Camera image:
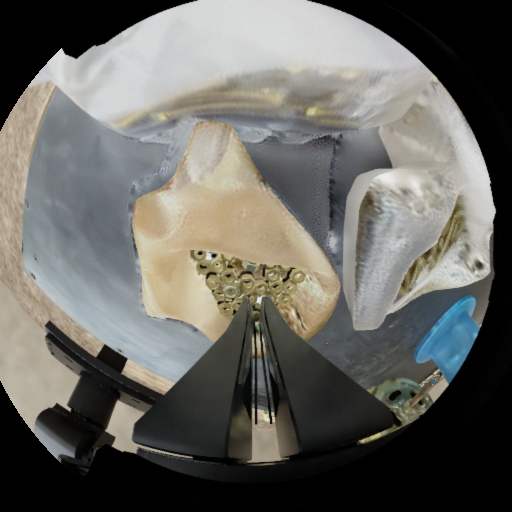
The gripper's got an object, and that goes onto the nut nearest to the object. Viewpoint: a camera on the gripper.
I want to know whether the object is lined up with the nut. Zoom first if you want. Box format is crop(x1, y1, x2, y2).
crop(190, 230, 290, 330)
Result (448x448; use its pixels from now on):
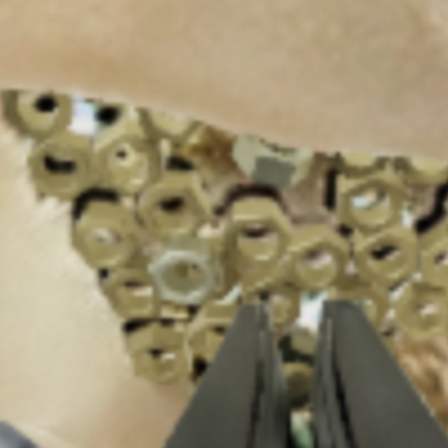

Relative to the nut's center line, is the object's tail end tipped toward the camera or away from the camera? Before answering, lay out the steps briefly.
Leading end at (294, 363)
10 mm back along its center line: (297, 411)
If it were straight, that would be at (296, 423)
The difference has a component of 10.9 px toward the camera
At about 6.18 px/mm, that's 10.9 / 6.18 = 1.8 mm
Its tail end leans asin(1.8 / 10) = 10° that way, so its leading end points away from the camera
Answer: toward
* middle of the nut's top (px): (271, 306)
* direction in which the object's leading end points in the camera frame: [-0.03, -0.28, 0.96]
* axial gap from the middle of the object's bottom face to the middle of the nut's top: 10.9 mm
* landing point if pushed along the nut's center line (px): (292, 307)
